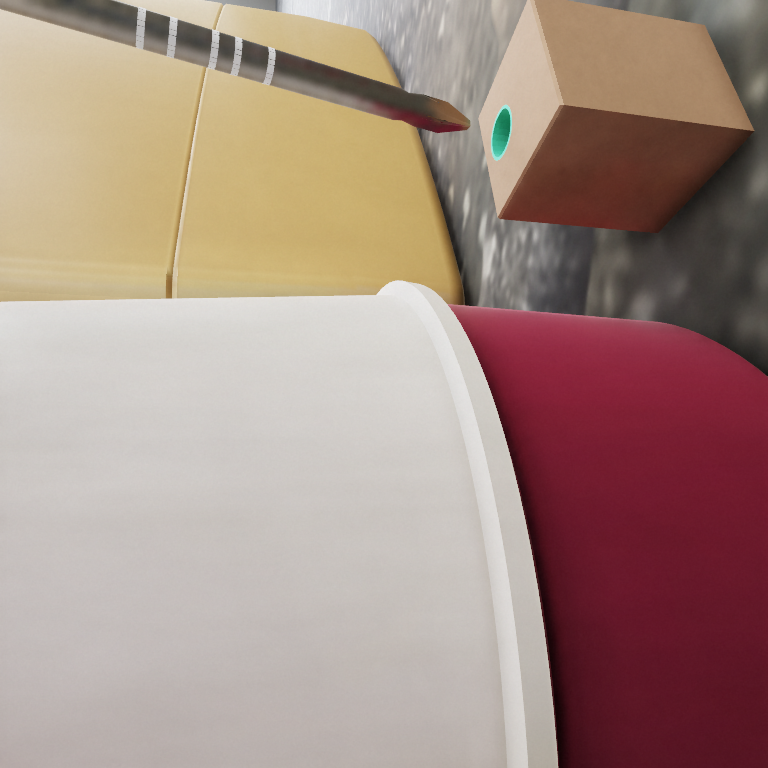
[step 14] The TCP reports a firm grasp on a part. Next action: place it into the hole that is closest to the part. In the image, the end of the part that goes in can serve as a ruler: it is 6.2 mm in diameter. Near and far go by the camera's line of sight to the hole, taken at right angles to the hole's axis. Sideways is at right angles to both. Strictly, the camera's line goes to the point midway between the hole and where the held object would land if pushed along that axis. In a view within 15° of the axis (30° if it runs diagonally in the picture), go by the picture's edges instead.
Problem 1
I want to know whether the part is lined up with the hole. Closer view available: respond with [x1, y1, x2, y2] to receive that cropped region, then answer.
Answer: [370, 30, 560, 220]
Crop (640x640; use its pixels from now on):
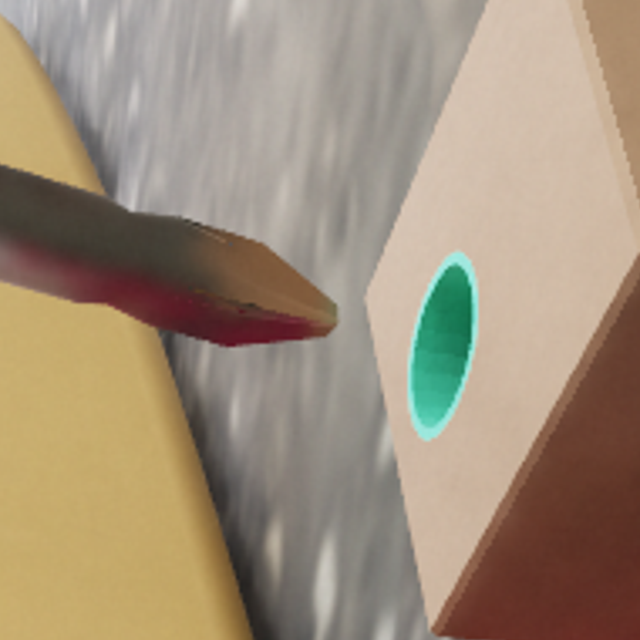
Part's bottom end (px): (338, 323)
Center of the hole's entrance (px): (441, 347)
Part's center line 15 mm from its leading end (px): (132, 262)
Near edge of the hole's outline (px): (470, 351)
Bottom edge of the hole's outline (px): (426, 429)
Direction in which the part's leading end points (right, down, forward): [0.91, 0.07, 0.41]
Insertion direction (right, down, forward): [0.98, 0.02, 0.21]
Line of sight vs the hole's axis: 68.8 degrees
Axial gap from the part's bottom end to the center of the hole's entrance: 7.0 mm
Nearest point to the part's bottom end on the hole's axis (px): (340, 335)
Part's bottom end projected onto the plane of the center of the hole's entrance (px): (439, 335)
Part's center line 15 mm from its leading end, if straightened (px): (114, 295)

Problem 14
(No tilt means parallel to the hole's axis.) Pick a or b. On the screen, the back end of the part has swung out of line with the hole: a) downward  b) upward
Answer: b

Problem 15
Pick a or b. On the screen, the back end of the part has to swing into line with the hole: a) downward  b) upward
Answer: a

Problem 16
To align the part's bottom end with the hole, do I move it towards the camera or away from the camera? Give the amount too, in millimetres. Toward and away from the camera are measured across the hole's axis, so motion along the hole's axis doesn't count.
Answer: Towards, 0.8 mm

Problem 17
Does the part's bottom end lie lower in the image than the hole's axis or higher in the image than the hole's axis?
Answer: Higher

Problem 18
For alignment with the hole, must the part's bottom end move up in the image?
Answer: No

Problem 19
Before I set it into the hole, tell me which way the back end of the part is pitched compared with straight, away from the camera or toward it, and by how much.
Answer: Toward the camera by 9.6°

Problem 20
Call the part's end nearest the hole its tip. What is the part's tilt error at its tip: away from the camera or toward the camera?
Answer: The tip is off by 9.6° away from the camera.
